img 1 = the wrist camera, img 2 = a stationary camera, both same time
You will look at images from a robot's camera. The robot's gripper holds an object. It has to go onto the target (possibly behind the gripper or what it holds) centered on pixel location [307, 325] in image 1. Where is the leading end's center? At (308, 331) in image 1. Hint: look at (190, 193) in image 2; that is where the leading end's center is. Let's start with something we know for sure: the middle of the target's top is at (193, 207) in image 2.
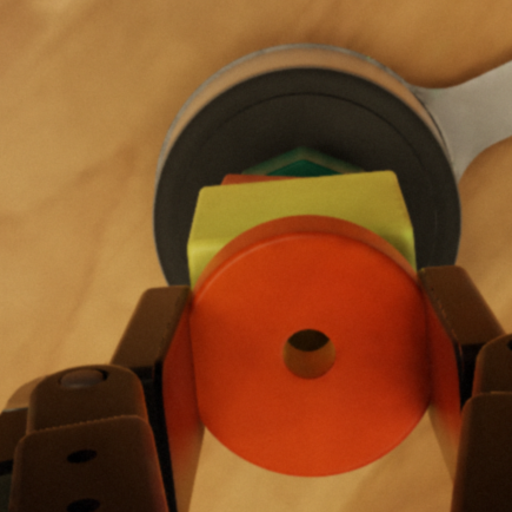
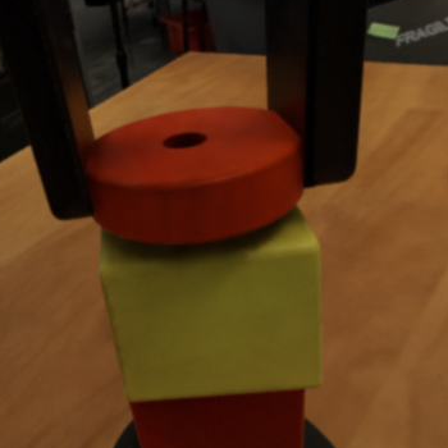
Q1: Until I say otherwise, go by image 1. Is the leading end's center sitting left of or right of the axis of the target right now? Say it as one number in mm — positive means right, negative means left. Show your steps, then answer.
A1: Leading end at (308, 331), target at (307, 325)
Gap along the axis ≈ 3.0 mm
Pushed straight on, it lands at (308, 326)
Its miss has a component of 0.9 px right
Scale that way ≈ 6.68 px/mm
Offset = 0.9 / 6.68 = 0.1 mm
=> +0.1
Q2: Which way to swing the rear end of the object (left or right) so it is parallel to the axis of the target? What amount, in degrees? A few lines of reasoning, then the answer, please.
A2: Leading end at (308, 331)
10 mm back along its center line: (309, 358)
If it were straight, that would be at (308, 348)
The difference has a component of 0.8 px right
At about 7.23 px/mm, that's 0.8 / 7.23 = 0.1 mm
Its rear end leans asin(0.1 / 10) = 1° that way, so its leading end points left
=> left, 1°
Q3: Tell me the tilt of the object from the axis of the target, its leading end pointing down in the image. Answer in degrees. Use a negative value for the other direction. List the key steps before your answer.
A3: Leading end at (308, 331)
10 mm back along its center line: (309, 358)
If it were straight, that would be at (308, 348)
The difference has a component of 10.0 px down in the image
At about 7.14 px/mm, that's 10.0 / 7.14 = 1.4 mm
Its rear end leans asin(1.4 / 10) = 8° that way, so its leading end points up in the image
=> -8
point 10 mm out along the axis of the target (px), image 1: (307, 341)
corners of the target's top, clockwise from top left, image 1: (185, 242), (413, 222), (429, 408), (203, 425)
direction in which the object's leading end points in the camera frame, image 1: [0.05, -0.19, 0.98]
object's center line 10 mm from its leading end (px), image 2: (184, 139)
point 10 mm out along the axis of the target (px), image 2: (187, 159)
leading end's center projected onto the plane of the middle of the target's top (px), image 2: (192, 207)
